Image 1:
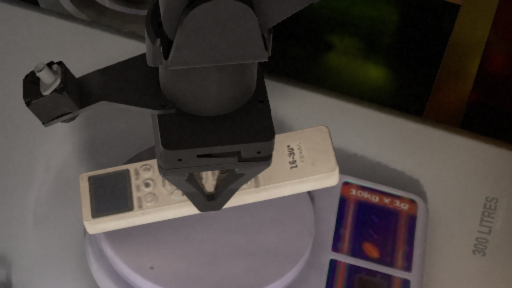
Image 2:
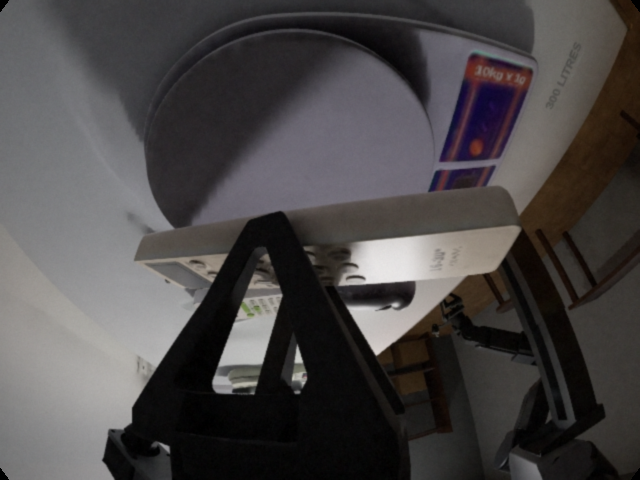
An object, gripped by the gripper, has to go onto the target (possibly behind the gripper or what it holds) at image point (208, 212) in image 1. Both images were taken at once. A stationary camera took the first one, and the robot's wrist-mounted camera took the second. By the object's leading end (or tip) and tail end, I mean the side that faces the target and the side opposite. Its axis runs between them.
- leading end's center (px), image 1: (211, 188)
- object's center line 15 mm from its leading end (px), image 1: (207, 175)
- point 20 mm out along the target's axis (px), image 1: (210, 191)
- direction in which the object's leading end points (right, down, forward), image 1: [0.11, 0.60, 0.79]
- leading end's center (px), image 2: (296, 232)
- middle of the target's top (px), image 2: (292, 191)
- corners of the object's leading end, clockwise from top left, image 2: (145, 232), (504, 181), (485, 235), (188, 261)
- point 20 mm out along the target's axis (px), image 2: (294, 221)
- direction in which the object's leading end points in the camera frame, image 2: [0.06, -0.88, 0.48]
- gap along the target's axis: 25.3 mm
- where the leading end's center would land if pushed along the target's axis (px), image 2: (293, 193)
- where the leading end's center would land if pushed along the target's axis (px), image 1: (208, 214)

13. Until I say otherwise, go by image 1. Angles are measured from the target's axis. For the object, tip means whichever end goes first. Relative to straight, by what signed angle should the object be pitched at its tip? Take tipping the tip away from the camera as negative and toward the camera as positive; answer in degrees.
+9°

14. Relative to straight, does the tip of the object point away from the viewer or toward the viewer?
away

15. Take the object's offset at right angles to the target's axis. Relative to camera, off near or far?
Near

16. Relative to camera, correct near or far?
Far

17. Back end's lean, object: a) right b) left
b

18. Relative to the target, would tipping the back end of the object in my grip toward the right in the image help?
Yes

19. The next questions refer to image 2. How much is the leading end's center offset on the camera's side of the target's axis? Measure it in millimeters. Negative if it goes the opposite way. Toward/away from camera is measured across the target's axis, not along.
-1.6

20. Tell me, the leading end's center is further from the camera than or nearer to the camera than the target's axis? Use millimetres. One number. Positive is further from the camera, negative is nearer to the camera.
1.6
